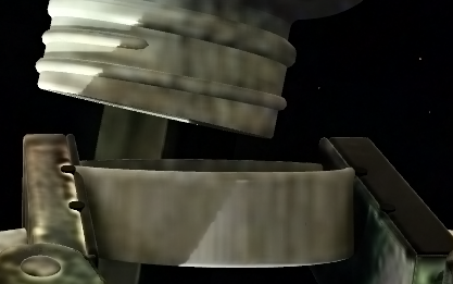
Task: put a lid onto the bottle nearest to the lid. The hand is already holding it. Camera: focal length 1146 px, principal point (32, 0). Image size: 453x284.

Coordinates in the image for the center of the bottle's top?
(153, 113)
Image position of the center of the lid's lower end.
(206, 165)
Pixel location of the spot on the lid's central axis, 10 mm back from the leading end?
(206, 238)
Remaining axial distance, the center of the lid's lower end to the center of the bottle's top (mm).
5.6 mm
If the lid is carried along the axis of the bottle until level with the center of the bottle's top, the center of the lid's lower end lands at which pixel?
(214, 125)
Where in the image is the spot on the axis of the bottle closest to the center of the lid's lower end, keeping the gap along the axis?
(145, 150)
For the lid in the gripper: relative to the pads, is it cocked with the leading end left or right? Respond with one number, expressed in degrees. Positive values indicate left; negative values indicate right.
0
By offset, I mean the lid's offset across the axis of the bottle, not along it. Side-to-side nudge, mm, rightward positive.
-8.7 mm
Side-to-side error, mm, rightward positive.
8.7 mm
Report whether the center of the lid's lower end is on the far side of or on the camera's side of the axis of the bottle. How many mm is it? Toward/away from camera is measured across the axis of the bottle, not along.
Hard to tell from this view: probably between 17.0 mm to the camera's side and 4.0 mm to the far side. A closer look or another angle would help.
